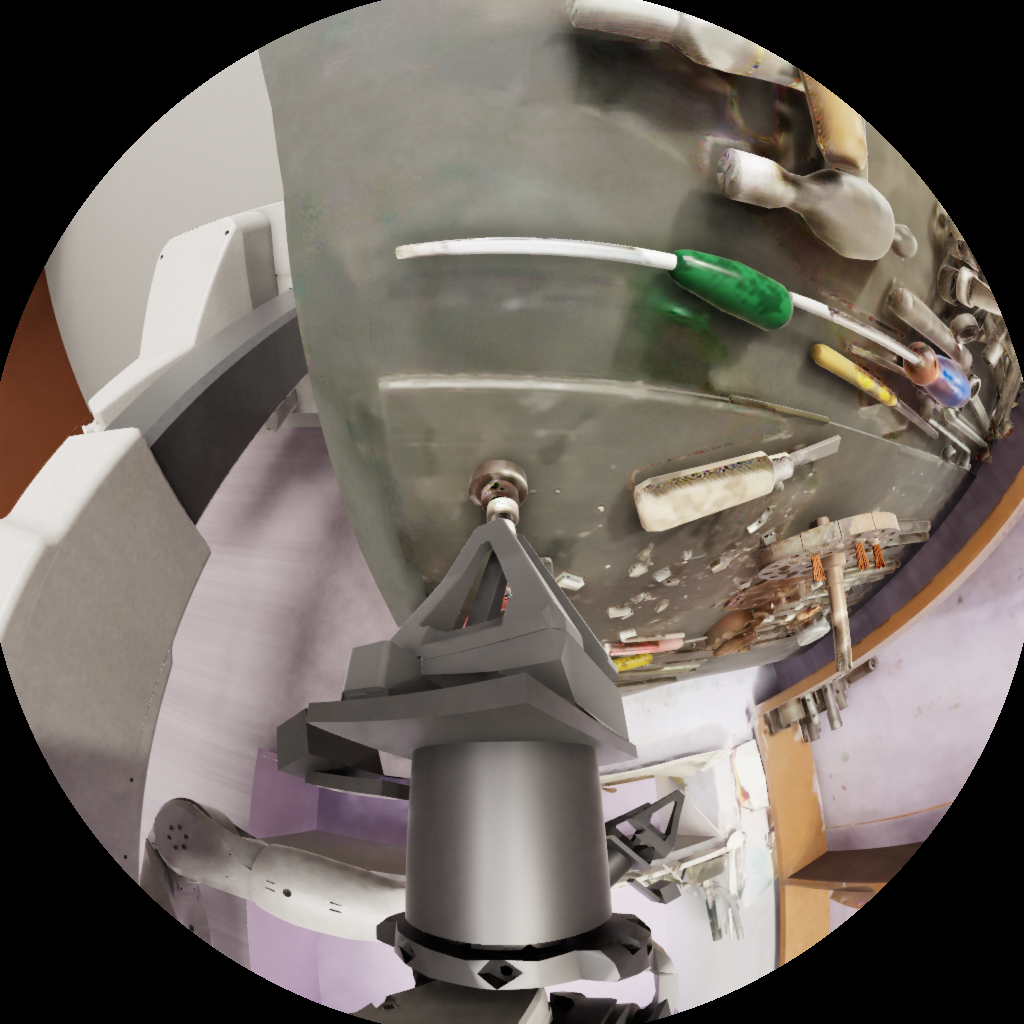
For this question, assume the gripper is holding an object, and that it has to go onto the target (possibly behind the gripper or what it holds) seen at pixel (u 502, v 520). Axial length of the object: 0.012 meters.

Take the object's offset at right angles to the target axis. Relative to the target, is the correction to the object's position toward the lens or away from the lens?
Away from the lens
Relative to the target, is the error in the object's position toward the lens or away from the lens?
Toward the lens
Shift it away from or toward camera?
Away
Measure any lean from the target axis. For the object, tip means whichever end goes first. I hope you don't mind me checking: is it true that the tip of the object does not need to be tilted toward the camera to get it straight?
No
